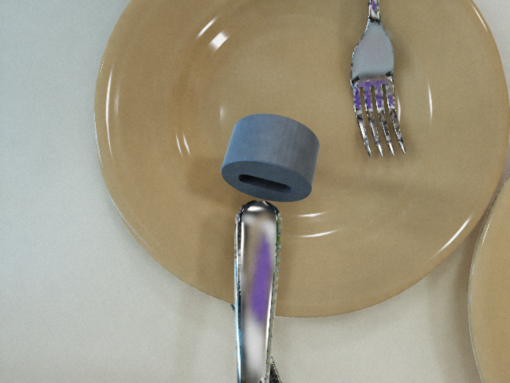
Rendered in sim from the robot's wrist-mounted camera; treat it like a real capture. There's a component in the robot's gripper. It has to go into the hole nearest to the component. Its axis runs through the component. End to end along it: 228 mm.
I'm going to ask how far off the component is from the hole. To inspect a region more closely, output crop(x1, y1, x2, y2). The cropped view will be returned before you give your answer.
crop(90, 73, 400, 383)
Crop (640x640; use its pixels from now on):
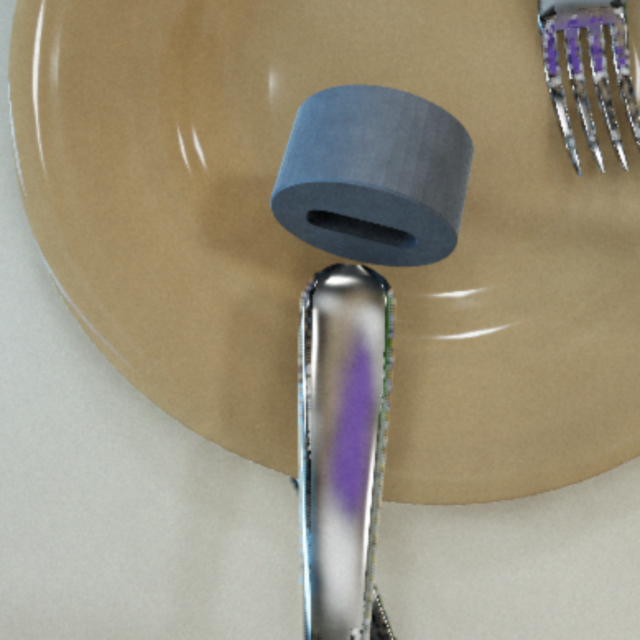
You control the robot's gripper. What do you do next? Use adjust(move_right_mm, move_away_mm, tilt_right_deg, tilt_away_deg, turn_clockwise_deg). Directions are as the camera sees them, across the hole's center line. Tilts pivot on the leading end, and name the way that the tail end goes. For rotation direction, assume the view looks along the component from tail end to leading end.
adjust(0.5, -6.0, -11, -3, 0)
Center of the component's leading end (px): (349, 266)
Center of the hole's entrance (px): (361, 229)
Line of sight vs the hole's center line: 67 deg
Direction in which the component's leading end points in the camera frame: [0.04, -0.95, 0.31]
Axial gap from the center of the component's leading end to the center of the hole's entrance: 6.0 mm
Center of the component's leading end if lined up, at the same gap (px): (354, 256)
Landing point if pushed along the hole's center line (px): (356, 239)
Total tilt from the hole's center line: 11 deg
